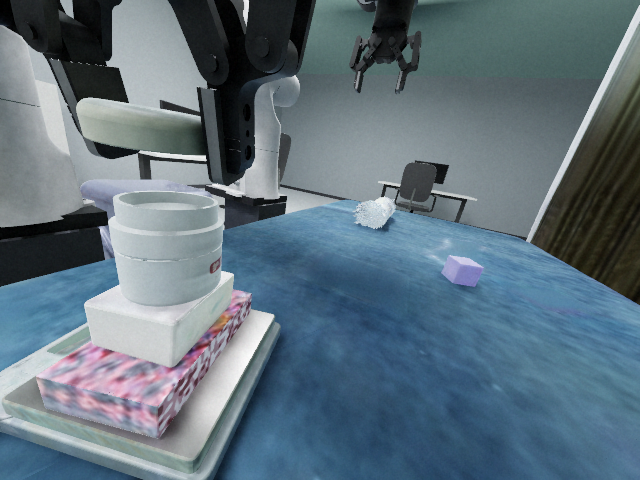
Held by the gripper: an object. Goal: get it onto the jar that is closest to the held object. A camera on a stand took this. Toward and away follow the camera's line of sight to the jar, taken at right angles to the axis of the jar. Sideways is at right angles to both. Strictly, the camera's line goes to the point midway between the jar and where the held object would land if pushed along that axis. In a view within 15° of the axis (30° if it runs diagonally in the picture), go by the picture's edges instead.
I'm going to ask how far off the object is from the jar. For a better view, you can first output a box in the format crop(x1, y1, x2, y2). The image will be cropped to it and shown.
crop(20, 10, 270, 260)
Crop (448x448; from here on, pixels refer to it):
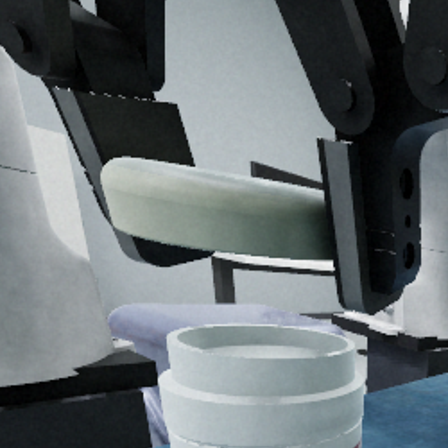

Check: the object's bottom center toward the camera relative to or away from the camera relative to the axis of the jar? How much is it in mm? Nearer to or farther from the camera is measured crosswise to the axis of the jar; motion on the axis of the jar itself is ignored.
Can't tell exactly from this view: somewhere between 2.0 mm toward and 8.0 mm away. I'd look again from closer, or from another side.

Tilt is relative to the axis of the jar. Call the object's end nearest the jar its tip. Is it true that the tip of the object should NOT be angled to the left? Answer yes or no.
no

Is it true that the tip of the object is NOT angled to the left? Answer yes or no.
yes

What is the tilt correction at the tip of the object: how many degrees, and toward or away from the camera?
5.9° toward the camera

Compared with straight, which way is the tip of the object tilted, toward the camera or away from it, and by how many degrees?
Away from the camera, 5.9°

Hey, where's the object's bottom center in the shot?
[263, 240]

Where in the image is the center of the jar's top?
[270, 339]

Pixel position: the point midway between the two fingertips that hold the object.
[271, 268]

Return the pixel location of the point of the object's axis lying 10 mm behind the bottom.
[258, 198]

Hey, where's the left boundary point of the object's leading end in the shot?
[116, 224]

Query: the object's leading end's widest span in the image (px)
263 px

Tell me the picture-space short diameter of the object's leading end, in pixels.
29 px

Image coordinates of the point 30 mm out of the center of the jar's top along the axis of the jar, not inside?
[263, 225]

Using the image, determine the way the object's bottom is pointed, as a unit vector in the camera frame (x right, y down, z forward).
[-0.17, 0.89, 0.43]

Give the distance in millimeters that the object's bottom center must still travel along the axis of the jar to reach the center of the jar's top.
26.2 mm

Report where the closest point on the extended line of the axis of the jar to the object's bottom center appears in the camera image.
[264, 241]

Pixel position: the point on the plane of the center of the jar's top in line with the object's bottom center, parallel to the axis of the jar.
[269, 338]

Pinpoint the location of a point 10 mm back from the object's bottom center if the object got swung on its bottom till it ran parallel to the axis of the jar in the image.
[260, 198]
